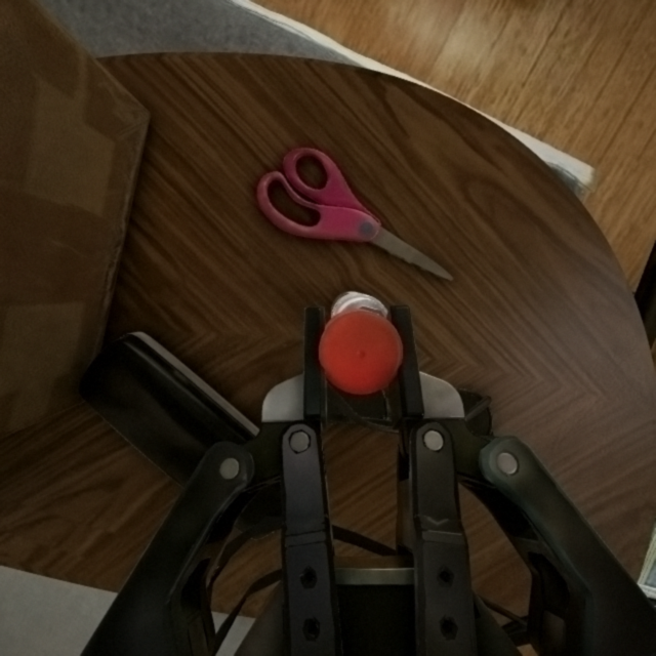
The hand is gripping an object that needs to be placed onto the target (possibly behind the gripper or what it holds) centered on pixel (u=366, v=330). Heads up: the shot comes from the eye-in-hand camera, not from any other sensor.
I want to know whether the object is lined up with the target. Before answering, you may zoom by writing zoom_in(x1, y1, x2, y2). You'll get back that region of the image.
zoom_in(270, 260, 400, 390)
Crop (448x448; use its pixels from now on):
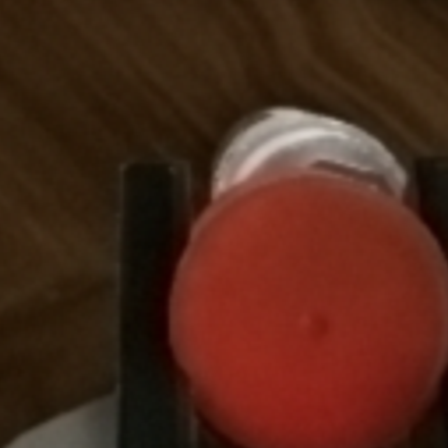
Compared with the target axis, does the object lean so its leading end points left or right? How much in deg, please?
1 degree right
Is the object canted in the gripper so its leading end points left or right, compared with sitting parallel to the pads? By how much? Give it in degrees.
0 degrees
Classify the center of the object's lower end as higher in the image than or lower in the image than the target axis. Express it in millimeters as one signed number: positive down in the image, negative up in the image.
4.6
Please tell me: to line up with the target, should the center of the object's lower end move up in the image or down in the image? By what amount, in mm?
4.6 mm up
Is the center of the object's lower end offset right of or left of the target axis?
Left
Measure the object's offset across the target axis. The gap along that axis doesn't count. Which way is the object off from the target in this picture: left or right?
left
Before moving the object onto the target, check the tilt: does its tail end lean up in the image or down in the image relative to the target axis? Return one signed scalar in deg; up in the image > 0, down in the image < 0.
3
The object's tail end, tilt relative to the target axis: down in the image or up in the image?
Up
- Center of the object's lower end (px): (295, 288)
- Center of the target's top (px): (331, 242)
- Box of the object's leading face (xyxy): [177, 168, 415, 406]
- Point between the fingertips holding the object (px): (297, 205)
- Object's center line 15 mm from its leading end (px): (305, 306)
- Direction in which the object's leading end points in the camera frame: [0.01, -0.08, 1.00]
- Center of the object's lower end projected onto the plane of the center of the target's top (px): (293, 283)
